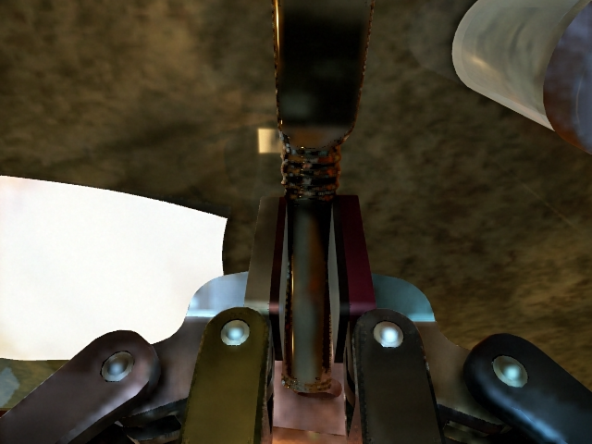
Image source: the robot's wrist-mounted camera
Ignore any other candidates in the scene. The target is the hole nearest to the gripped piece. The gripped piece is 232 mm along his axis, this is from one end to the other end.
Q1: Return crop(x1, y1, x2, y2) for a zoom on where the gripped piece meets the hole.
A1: crop(190, 234, 400, 444)
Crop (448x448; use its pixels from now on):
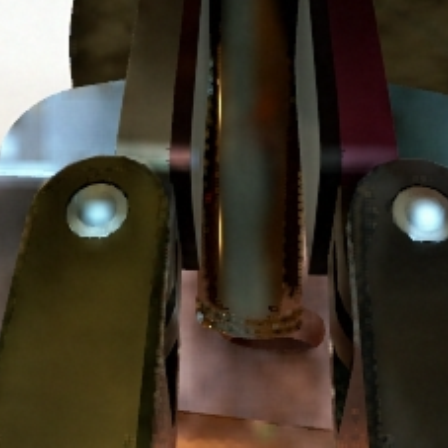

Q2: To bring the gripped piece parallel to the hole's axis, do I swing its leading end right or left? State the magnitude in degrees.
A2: Right, 1°

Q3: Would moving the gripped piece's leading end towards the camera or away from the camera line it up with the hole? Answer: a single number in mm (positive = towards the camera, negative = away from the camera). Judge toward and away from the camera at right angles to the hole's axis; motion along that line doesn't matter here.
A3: -2.3

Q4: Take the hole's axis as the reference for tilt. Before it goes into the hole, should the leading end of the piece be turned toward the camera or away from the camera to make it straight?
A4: away

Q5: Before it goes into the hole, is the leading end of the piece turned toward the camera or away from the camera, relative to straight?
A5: toward

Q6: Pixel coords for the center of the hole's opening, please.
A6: [271, 326]

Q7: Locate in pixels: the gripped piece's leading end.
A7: [249, 321]

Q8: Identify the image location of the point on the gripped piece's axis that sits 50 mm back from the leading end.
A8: [251, 158]

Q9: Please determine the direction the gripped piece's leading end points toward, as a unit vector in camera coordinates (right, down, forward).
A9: [0.01, 0.79, 0.61]

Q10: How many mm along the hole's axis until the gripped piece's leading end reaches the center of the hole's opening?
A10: 10.7 mm

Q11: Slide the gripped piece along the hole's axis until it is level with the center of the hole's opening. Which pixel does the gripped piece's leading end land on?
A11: [249, 337]
